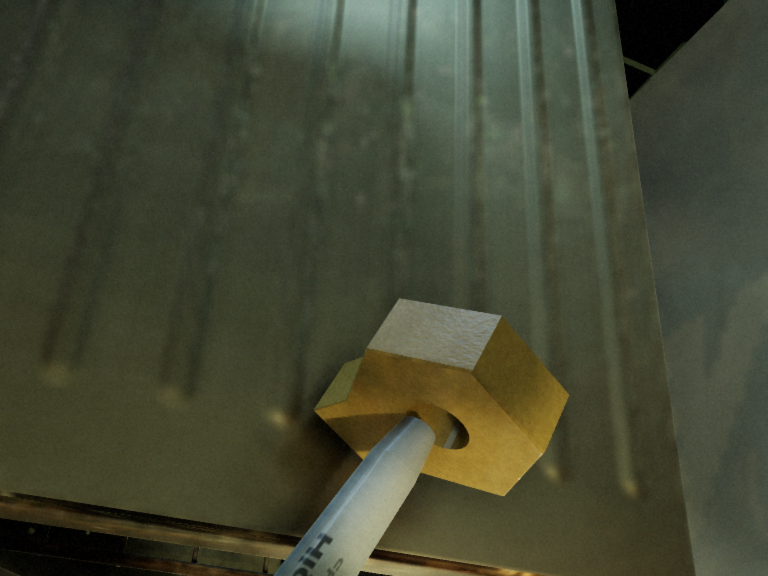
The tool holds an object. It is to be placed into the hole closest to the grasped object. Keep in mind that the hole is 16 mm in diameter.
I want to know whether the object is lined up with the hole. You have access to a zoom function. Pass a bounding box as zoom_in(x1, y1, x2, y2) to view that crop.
zoom_in(280, 350, 490, 560)
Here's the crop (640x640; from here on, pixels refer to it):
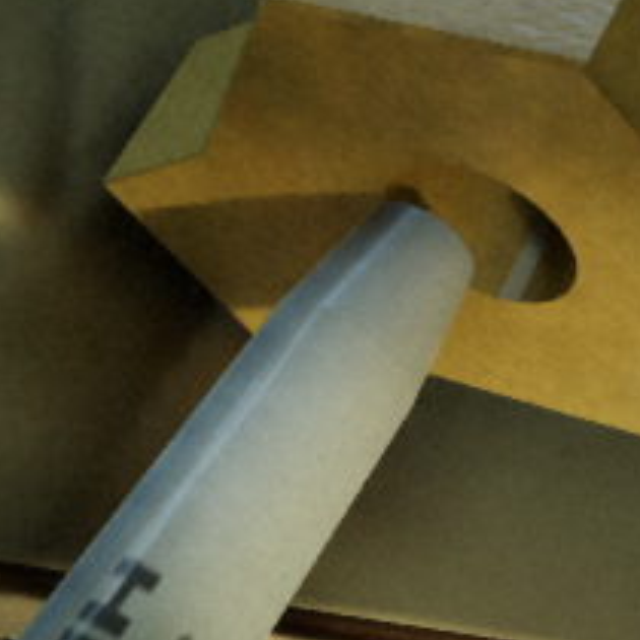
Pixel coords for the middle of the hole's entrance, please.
(479, 233)
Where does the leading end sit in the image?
(423, 241)
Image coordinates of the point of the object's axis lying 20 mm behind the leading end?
(283, 441)
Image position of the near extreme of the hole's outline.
(507, 184)
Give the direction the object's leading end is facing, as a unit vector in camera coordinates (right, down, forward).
[0.53, -0.62, 0.58]
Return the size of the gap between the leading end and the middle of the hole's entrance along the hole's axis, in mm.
1.3
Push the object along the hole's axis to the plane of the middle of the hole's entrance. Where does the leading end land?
(430, 228)
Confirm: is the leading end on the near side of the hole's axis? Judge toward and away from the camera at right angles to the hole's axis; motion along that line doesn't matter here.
no
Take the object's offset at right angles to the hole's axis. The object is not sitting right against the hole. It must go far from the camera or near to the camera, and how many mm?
Near to the camera, by 3.0 mm.
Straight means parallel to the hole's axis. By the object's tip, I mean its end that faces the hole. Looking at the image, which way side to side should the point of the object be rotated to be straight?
Left
